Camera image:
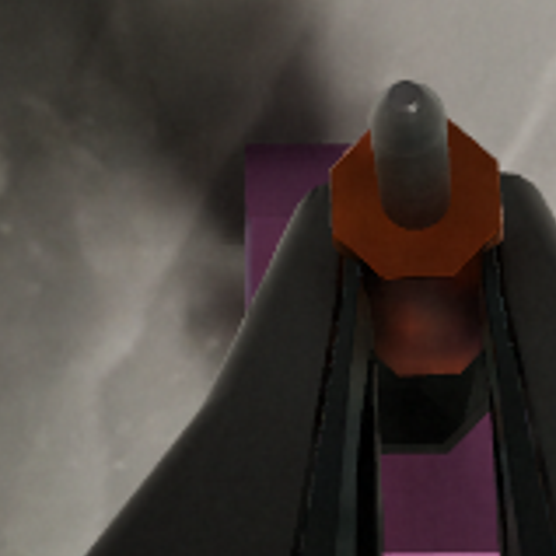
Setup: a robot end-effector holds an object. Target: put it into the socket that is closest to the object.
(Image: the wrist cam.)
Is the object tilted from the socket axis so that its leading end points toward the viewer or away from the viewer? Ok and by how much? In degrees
away, 8°
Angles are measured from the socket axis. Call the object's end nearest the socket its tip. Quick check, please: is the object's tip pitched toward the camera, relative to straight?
No
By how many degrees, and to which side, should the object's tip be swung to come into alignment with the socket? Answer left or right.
5 degrees, left
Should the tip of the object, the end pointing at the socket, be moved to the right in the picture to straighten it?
No
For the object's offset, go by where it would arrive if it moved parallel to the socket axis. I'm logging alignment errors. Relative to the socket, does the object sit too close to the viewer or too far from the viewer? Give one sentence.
It sits too close to the viewer.
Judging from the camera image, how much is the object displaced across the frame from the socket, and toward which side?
0.6 mm toward the right
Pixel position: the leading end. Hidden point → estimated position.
[426, 302]
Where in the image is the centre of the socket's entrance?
[407, 368]
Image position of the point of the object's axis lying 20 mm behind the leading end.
[418, 225]
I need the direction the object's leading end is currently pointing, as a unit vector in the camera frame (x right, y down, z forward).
[0.06, 0.41, 0.91]
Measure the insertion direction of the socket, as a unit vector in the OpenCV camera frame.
[-0.05, 0.52, 0.85]
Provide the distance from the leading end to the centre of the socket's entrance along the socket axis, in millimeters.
20.2 mm
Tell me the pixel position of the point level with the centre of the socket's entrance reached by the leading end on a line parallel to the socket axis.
[409, 395]
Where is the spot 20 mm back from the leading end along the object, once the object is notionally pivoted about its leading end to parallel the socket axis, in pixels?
[446, 192]
